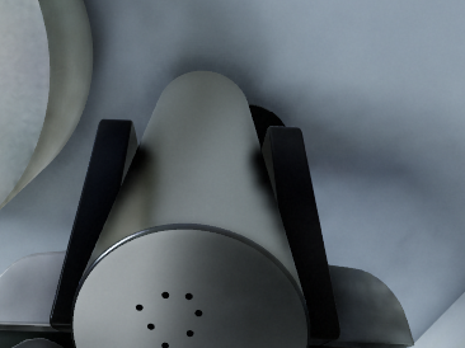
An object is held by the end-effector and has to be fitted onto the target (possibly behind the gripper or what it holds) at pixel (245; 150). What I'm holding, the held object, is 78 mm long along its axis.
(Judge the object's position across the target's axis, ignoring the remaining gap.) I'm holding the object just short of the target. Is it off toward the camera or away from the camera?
It's off toward the camera.
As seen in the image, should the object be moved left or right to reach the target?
Right
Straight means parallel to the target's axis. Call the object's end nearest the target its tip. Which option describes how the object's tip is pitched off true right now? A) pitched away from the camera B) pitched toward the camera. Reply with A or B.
B
